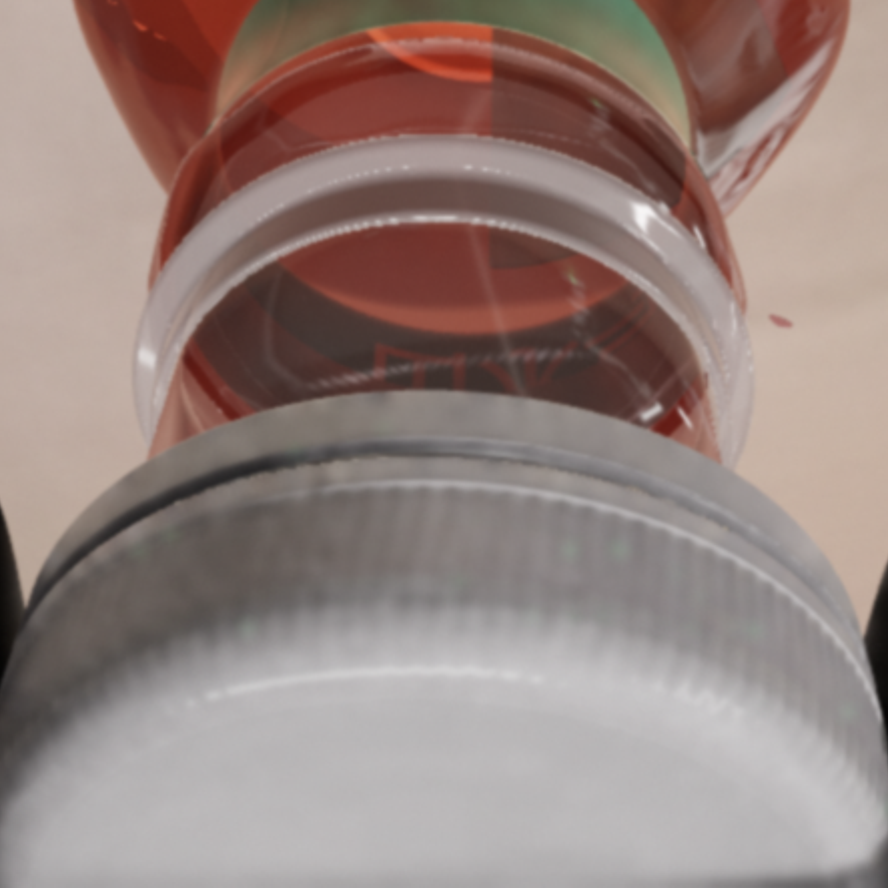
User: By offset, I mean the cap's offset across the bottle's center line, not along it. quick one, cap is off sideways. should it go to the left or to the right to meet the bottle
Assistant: to the left

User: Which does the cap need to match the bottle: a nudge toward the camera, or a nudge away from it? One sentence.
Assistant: It needs a nudge away from the camera.

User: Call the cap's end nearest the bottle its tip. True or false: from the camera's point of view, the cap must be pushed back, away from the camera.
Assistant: True

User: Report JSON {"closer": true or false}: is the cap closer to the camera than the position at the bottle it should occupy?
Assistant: {"closer": true}
